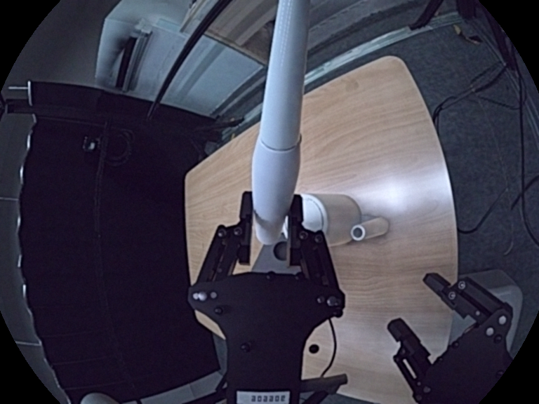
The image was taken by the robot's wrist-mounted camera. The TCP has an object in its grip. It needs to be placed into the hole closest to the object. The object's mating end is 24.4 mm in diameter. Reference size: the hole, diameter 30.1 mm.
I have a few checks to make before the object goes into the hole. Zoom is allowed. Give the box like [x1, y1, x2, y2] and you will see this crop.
[210, 170, 310, 270]
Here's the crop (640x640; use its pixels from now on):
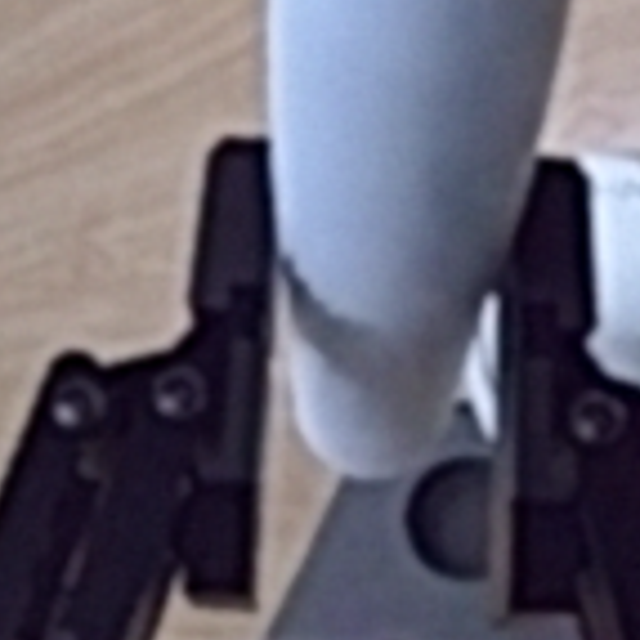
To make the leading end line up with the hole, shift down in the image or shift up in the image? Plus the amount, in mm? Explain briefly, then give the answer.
Leading end at [372, 407], hole at [467, 517]
Gap along the axis ≈ 97.2 mm
Pushed straight in, it lands at [440, 515]
Its miss has a component of 2.4 px up in the image
Scale that way ≈ 4.2 px/mm
Offset = 2.4 / 4.2 = 0.6 mm
Final answer: 0.6 mm down
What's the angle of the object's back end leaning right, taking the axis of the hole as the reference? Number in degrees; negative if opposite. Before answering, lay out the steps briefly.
Leading end at [372, 407]
50 mm back along its center line: [384, 307]
If it were straight, that would be at [307, 302]
The difference has a component of 75.6 px right
At about 7.96 px/mm, that's 75.6 / 7.96 = 9.5 mm
Its back end leans asin(9.5 / 50) = 11° that way, so its leading end points left
Final answer: 11
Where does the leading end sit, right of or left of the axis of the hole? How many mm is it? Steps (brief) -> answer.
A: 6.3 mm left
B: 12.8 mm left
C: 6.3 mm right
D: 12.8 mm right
Leading end at [372, 407], hole at [467, 517]
Gap along the axis ≈ 97.2 mm
Pushed straight in, it lands at [440, 515]
Its miss has a component of 26.9 px left
Scale that way ≈ 4.29 px/mm
Offset = 26.9 / 4.29 = 6.3 mm
Final answer: A
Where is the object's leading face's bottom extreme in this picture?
[372, 480]
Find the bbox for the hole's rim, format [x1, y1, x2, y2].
[403, 454, 532, 580]
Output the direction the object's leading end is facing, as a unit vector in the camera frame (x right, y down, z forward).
[-0.03, 0.40, 0.92]
